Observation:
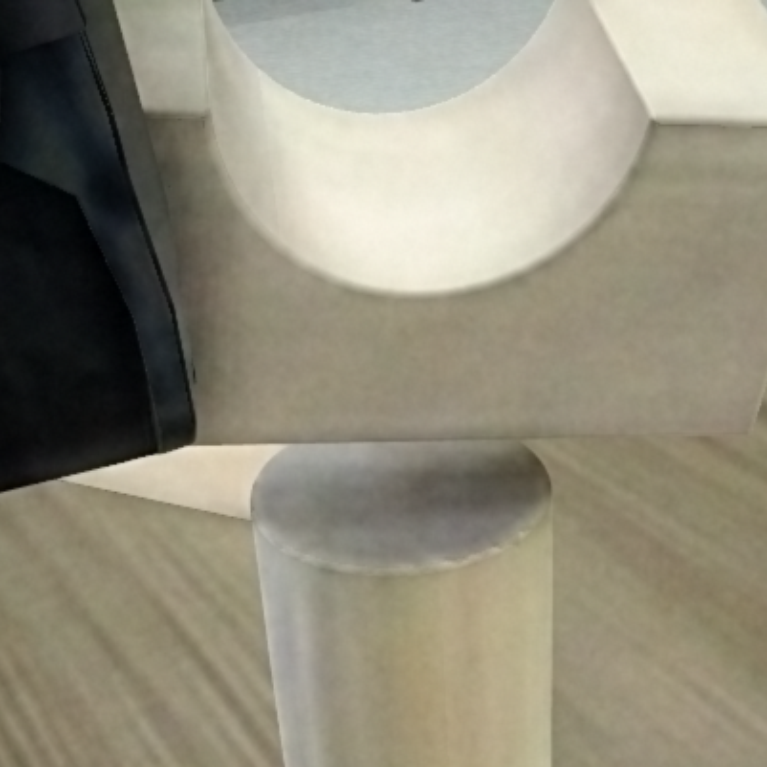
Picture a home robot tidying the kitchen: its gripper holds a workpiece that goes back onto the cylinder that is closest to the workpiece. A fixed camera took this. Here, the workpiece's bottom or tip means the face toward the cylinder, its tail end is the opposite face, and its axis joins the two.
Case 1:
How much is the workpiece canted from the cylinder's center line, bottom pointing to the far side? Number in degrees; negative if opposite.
11
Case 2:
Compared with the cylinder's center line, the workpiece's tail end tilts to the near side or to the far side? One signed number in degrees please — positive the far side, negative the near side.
-11
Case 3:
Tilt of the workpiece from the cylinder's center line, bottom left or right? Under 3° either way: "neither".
left
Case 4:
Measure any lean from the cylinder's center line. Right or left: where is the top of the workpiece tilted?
right
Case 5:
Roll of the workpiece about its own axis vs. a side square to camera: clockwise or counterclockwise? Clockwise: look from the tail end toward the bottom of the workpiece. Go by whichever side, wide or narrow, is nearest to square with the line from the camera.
counterclockwise
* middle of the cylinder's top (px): [399, 480]
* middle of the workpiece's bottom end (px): [385, 341]
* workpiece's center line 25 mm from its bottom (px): [405, 76]
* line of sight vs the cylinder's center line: 60°
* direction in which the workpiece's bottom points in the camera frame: [-0.10, 0.69, 0.71]
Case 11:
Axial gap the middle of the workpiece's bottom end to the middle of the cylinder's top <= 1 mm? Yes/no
no
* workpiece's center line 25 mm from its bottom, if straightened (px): [361, 54]
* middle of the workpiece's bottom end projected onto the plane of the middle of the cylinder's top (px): [397, 483]
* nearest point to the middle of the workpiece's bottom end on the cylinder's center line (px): [387, 338]
